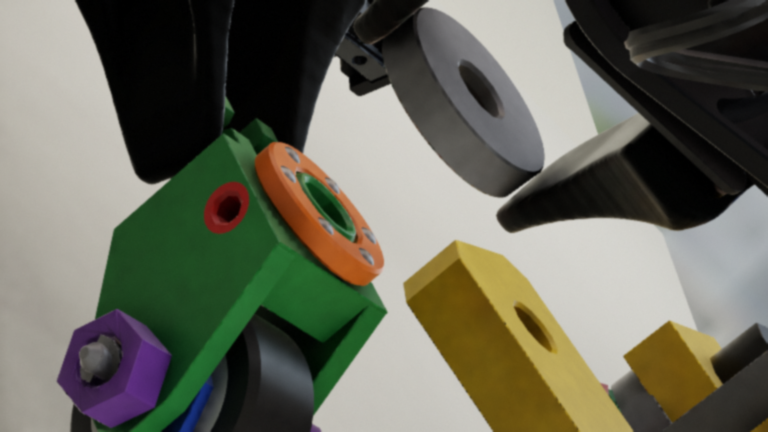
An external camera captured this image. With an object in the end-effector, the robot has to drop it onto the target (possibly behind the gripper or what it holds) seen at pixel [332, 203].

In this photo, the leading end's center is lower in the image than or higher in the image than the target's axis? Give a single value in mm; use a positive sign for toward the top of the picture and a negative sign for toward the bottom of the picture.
-1.6

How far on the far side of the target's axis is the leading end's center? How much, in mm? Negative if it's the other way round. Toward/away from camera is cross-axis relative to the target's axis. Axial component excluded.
-1.4

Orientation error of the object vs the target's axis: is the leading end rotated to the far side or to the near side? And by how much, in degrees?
8 degrees to the far side

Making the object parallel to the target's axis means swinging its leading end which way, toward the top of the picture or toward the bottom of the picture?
Down

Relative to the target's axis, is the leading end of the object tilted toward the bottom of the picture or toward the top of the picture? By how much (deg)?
4 degrees up
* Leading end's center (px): (446, 114)
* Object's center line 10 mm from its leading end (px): (479, 90)
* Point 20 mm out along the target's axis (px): (395, 149)
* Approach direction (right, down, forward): [-0.74, 0.63, 0.22]
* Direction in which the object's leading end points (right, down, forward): [-0.75, 0.55, 0.35]

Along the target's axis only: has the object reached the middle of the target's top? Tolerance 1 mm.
No
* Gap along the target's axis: 34.7 mm
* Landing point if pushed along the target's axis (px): (335, 209)
